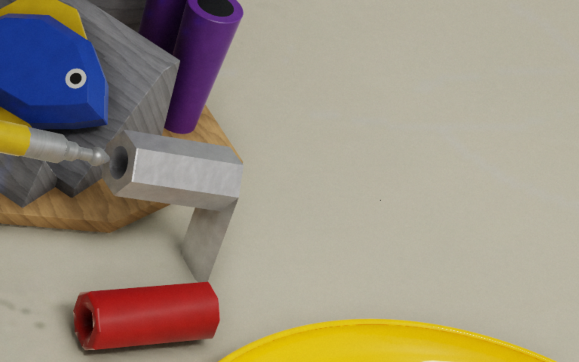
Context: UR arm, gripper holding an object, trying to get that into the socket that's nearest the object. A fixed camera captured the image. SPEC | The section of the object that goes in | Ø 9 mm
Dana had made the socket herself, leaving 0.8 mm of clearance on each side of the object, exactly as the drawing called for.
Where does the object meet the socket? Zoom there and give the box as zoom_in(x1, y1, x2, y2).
zoom_in(30, 80, 190, 240)
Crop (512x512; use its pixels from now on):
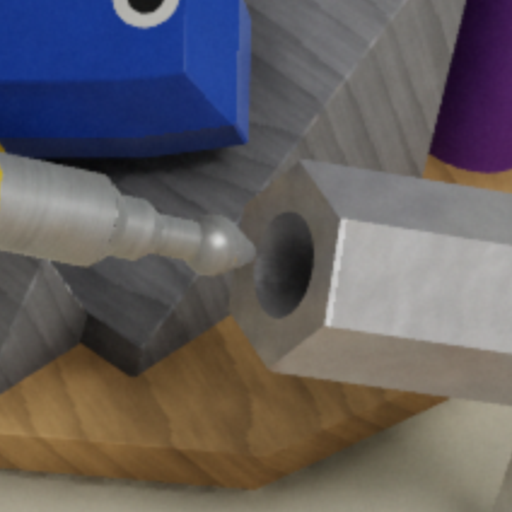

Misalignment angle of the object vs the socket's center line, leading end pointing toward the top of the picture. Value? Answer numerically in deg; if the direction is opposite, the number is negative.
-3

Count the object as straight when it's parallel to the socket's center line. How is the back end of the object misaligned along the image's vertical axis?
Tilted up

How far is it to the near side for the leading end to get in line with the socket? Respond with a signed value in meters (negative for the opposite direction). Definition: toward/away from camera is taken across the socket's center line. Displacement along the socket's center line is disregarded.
-0.004

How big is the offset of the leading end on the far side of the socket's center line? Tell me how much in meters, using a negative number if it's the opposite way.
-0.004

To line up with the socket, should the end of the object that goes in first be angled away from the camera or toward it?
away

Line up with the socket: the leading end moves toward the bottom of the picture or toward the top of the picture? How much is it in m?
Down, 0.001 m
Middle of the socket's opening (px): [283, 264]
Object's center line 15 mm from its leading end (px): [116, 225]
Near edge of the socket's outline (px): [312, 269]
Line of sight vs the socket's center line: 58°
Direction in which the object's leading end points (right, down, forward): [0.81, 0.17, 0.56]
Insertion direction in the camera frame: [0.79, 0.12, 0.60]
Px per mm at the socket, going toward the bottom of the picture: 10.3
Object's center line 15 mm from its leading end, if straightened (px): [118, 233]
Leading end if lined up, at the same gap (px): [230, 256]
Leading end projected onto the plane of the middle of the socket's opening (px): [305, 261]
